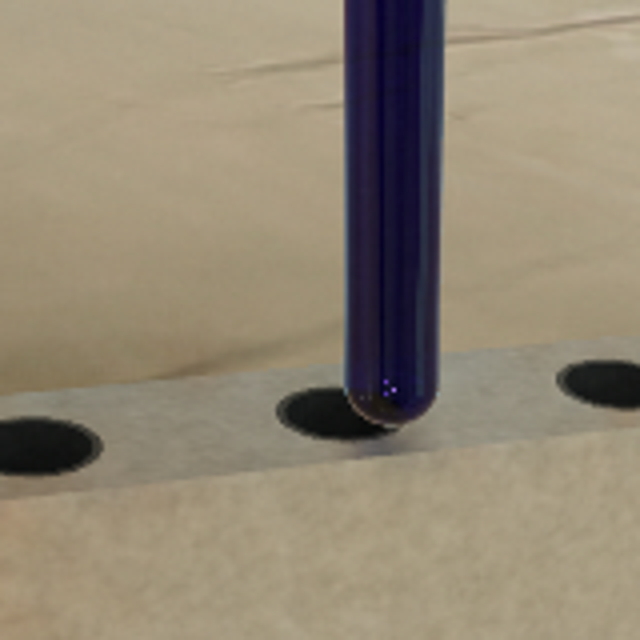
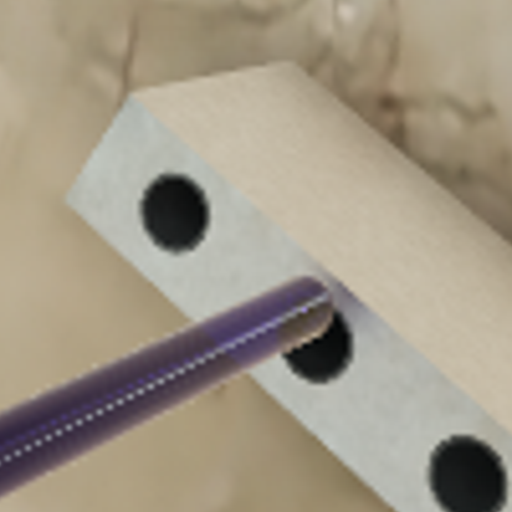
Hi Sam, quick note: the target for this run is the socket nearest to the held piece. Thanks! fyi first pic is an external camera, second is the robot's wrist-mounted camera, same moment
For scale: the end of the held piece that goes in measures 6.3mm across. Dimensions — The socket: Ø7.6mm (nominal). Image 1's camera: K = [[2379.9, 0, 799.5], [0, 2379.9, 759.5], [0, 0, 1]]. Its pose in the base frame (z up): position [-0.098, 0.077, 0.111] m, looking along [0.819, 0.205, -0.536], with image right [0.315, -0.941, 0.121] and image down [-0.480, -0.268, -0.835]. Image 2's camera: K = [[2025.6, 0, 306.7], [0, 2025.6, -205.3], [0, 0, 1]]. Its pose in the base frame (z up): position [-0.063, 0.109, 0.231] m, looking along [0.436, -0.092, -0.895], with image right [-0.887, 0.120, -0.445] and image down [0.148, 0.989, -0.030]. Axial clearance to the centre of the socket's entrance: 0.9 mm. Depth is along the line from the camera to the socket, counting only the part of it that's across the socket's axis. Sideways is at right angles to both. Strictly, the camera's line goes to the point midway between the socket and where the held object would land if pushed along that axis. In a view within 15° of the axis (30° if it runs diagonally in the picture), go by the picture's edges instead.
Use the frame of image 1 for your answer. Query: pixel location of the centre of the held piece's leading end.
(391, 421)
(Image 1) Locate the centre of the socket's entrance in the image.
(341, 413)
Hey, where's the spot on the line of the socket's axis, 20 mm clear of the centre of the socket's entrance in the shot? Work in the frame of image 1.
(346, 128)
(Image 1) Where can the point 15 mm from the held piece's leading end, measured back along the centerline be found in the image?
(393, 209)
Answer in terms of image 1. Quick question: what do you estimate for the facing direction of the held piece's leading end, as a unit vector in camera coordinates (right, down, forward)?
[-0.10, 0.83, 0.55]
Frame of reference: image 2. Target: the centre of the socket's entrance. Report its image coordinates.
(315, 341)
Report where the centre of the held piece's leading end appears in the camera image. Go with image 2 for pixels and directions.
(315, 301)
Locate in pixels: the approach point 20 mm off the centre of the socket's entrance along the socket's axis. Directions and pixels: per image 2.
(223, 385)
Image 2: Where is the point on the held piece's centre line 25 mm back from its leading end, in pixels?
(201, 356)
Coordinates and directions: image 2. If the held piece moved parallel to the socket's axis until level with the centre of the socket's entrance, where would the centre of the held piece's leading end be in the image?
(319, 299)
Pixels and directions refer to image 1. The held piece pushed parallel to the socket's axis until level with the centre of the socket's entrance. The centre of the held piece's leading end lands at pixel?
(390, 434)
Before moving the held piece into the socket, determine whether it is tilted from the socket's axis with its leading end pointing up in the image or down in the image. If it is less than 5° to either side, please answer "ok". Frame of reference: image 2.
ok
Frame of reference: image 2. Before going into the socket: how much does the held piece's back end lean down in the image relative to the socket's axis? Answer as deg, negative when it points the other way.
1
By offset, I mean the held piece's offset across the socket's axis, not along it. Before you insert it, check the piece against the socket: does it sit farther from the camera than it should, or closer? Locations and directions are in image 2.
Closer
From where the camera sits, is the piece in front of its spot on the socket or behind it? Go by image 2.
in front
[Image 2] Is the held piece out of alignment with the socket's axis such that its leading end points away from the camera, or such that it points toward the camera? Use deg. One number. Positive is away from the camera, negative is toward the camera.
1
